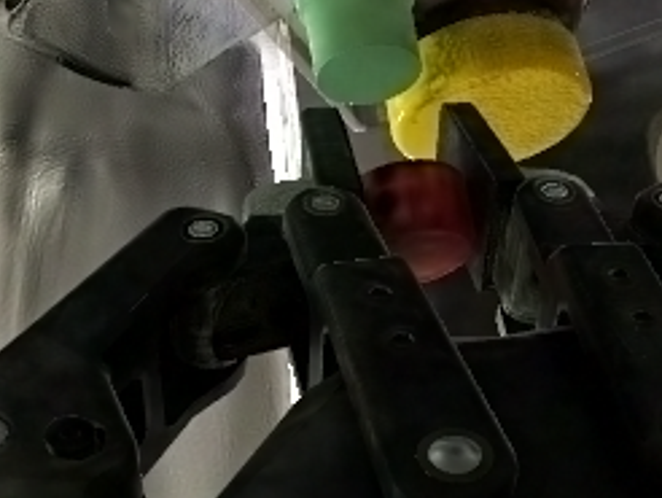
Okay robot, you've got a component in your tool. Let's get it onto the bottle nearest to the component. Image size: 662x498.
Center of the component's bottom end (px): (401, 194)
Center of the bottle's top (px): (369, 76)
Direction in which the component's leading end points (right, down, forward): [-0.04, -0.76, 0.64]
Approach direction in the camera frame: [-0.05, -0.82, 0.57]
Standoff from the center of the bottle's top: 26.6 mm
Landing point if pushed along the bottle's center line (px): (380, 75)
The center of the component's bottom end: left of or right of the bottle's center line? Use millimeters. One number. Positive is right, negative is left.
2.3
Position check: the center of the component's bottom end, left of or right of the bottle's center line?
Right
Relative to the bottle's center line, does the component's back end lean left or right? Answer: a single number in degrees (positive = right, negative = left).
1.0
